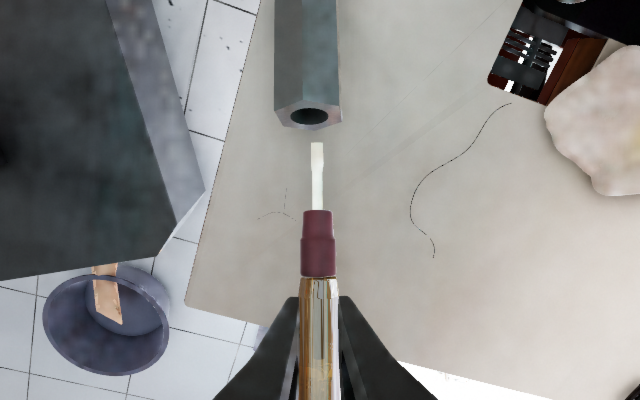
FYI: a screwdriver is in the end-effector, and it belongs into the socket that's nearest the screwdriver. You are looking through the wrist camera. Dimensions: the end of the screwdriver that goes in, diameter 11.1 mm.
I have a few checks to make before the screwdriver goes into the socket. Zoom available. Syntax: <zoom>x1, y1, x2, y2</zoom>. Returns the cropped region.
<zoom>170, 100, 380, 310</zoom>
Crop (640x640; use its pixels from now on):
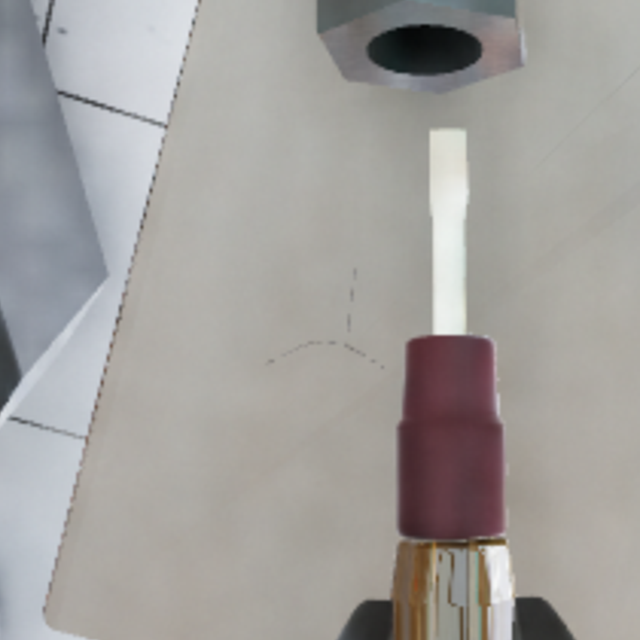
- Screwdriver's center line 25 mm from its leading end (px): (450, 367)
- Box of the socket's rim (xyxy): [365, 24, 483, 75]
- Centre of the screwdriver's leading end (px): (447, 130)
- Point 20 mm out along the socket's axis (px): (427, 236)
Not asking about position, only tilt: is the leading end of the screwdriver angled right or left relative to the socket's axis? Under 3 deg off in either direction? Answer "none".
none
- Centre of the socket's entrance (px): (424, 51)
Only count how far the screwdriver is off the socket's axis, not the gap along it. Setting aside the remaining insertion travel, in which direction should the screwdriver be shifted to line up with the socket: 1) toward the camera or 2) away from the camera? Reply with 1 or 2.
1
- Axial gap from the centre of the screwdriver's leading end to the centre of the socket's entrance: 7.6 mm
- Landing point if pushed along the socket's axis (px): (446, 63)
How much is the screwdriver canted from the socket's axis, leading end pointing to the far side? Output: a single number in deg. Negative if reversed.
-5
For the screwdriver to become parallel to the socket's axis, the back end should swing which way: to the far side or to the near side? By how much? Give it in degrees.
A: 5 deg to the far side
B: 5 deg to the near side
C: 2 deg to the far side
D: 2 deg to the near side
B
